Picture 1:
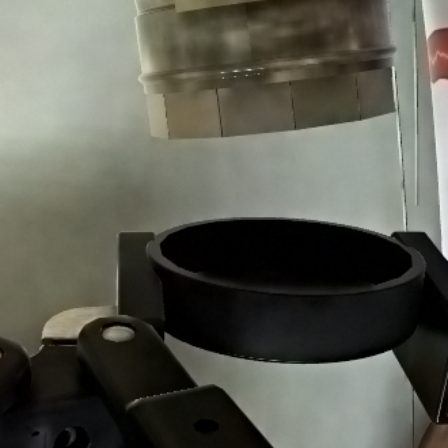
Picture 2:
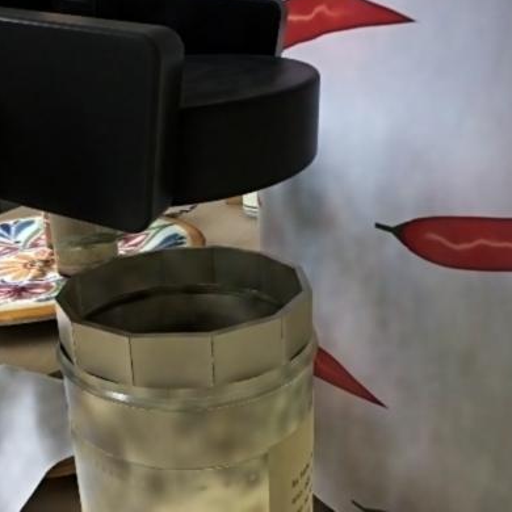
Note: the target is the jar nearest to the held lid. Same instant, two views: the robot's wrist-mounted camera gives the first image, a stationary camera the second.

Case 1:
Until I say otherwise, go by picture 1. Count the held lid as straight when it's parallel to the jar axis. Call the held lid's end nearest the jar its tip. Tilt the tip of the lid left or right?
Left
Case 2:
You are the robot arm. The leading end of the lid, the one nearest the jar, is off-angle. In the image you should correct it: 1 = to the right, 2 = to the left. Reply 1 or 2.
2
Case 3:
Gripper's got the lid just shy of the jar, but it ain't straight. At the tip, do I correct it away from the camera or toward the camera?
Away
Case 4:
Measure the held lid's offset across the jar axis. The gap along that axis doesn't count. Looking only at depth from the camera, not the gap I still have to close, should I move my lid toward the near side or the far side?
Toward the far side.
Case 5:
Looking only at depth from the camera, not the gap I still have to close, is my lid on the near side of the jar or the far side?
It's on the near side.
